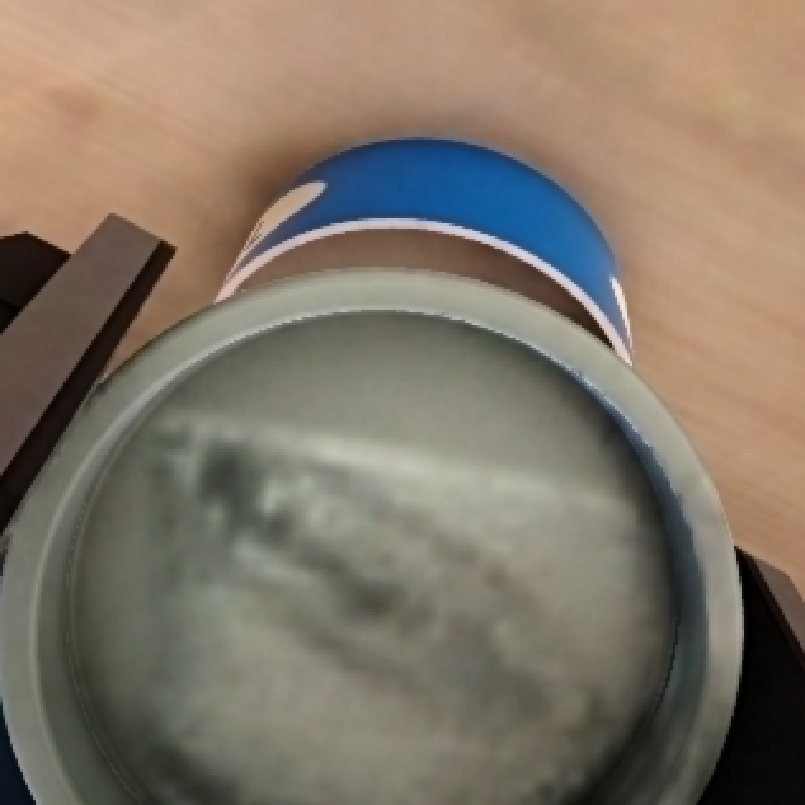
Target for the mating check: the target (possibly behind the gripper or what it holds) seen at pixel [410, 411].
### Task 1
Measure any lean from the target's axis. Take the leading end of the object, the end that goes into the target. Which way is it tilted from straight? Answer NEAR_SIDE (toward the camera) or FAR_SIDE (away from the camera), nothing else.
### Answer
FAR_SIDE
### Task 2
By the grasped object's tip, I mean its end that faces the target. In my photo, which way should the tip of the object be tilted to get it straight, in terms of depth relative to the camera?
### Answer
Toward the camera
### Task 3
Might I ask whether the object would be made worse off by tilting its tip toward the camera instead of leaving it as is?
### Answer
No
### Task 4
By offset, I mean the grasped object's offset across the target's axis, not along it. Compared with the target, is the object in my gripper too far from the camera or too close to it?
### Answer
It's too close to the camera.
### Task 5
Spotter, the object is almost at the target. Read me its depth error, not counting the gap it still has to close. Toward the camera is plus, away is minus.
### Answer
+10 mm
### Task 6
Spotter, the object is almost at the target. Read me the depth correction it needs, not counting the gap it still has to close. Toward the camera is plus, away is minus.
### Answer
-10 mm
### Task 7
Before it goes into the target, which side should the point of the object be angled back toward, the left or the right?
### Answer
It should be angled back toward the right.
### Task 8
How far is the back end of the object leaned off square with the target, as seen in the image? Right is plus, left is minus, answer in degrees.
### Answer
6°
